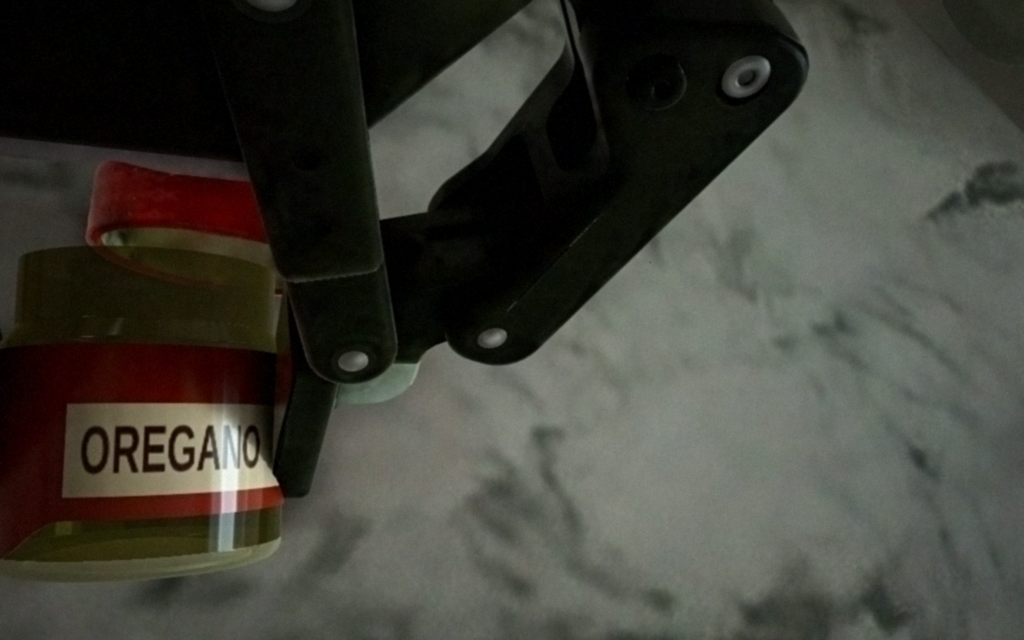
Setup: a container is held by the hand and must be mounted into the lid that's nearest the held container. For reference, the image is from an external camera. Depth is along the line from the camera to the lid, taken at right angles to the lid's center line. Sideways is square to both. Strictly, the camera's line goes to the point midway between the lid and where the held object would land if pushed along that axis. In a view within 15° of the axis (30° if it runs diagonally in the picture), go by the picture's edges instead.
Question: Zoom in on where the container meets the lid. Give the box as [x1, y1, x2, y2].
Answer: [0, 50, 590, 640]
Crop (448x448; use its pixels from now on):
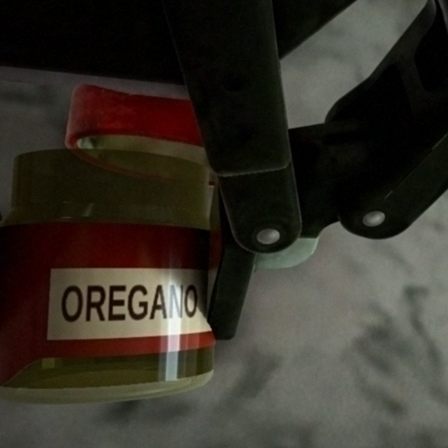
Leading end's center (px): [116, 167]
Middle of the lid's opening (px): [167, 163]
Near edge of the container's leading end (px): [116, 148]
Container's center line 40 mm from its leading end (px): [109, 348]
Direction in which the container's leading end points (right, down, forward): [-0.02, -0.99, 0.13]
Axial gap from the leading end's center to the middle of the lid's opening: 3.3 mm
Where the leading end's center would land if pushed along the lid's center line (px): [118, 153]
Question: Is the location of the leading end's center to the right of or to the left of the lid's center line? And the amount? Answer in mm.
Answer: Left, 10.6 mm
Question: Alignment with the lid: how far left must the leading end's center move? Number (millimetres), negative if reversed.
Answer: -10.6
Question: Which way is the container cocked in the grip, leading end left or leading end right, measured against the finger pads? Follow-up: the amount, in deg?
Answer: Left, 1°
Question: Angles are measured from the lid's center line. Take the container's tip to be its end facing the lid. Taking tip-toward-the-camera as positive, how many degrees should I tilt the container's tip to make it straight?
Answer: -3 degrees
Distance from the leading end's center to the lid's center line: 10.6 mm
